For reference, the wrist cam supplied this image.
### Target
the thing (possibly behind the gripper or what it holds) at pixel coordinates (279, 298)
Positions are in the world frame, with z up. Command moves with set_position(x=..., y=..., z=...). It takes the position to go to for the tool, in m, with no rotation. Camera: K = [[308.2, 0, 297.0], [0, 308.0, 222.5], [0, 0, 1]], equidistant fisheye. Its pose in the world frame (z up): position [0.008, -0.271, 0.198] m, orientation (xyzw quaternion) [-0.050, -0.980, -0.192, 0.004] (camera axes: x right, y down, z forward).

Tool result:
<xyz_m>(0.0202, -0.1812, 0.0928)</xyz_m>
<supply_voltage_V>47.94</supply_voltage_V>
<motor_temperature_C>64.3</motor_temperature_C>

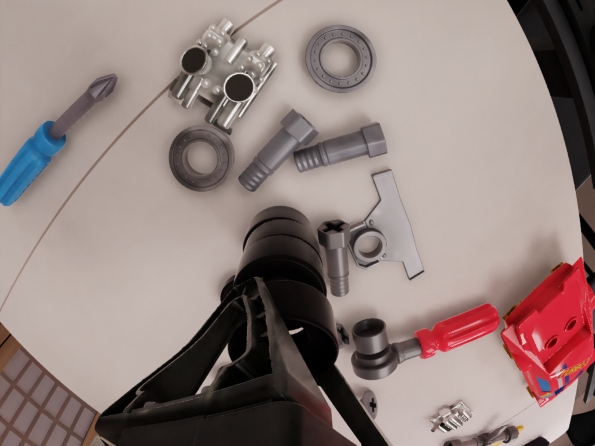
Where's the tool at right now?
(0.0202, -0.1812, 0.0928)

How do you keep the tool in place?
set_position(x=0.0202, y=-0.1812, z=0.0928)
